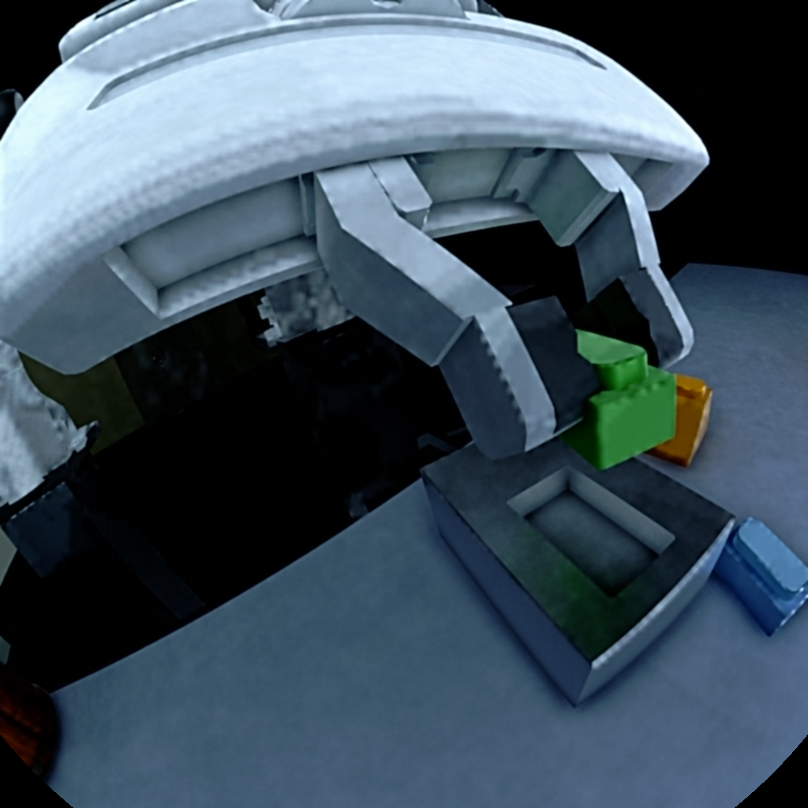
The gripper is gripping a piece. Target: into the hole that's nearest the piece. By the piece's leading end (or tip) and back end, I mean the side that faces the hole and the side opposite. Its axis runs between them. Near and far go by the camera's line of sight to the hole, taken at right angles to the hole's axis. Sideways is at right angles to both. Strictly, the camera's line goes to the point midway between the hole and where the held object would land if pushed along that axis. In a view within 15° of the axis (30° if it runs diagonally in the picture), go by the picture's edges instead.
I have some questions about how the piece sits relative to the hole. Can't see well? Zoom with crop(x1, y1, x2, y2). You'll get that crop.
crop(438, 250, 808, 620)
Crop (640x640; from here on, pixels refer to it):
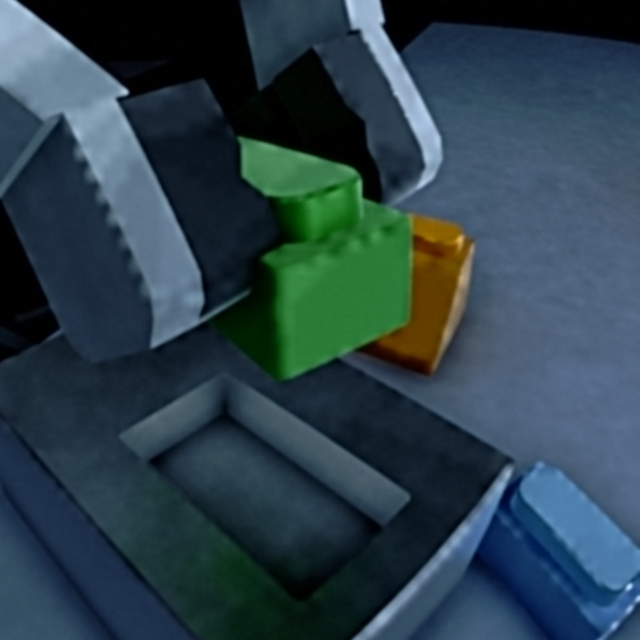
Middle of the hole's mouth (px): (258, 467)
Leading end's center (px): (258, 288)
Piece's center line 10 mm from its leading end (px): (250, 198)
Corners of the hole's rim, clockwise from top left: (117, 435), (224, 370), (412, 496), (299, 603)
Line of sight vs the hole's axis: 43 deg
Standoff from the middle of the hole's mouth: 26 mm
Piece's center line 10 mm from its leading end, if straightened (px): (254, 201)
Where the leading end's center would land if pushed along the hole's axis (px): (254, 457)
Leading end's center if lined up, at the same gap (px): (264, 296)

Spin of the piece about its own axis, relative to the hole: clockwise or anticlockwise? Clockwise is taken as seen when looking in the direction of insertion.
Clockwise

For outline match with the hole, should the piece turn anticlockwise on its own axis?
Yes

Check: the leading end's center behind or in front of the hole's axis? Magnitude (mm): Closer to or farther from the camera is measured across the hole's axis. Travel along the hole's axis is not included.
2 mm behind

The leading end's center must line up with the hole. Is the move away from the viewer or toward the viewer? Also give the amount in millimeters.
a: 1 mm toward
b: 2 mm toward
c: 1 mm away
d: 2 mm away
b

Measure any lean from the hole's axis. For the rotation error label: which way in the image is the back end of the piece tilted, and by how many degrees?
Left, 2°

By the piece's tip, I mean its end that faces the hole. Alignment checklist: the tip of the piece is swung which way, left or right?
right

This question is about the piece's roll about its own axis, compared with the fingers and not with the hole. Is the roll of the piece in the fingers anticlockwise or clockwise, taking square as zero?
Clockwise

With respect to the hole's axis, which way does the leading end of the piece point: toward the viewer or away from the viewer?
Toward

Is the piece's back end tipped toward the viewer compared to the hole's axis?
No
